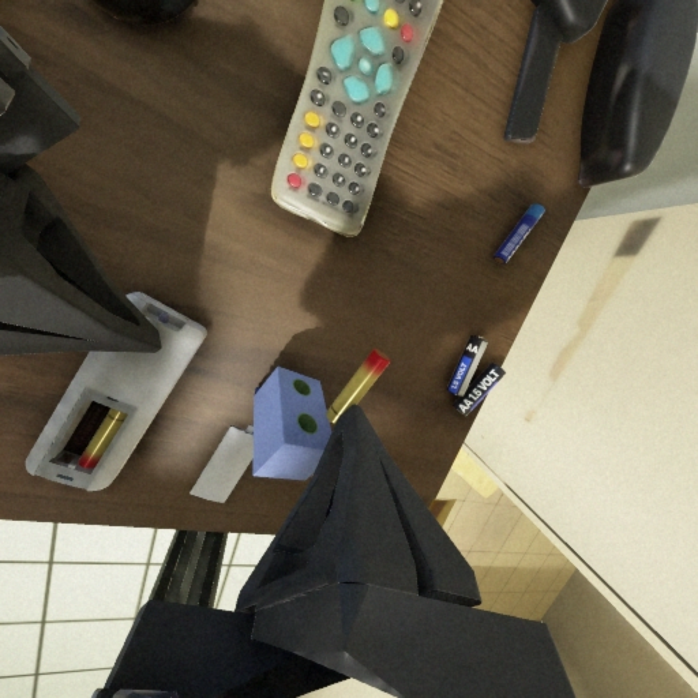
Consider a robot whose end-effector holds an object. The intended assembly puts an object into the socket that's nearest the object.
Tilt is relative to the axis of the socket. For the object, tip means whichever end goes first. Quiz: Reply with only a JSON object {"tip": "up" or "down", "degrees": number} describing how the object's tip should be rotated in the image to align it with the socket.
{"tip": "up", "degrees": 7.3}

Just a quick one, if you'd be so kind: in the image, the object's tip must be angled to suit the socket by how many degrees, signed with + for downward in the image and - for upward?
-7.3°

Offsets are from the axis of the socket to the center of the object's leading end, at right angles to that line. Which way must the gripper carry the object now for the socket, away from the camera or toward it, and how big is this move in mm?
Toward the camera, 4 mm.

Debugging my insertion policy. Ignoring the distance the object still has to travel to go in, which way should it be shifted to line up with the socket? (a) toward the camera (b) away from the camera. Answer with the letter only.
a

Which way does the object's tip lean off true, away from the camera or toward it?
Toward

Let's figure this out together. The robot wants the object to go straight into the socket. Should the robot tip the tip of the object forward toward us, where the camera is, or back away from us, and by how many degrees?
Back away from us, 6.3 degrees.

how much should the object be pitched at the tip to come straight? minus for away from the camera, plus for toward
-6.3°

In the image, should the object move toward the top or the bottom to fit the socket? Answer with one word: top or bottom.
top

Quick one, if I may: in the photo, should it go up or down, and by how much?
Up, 8 mm
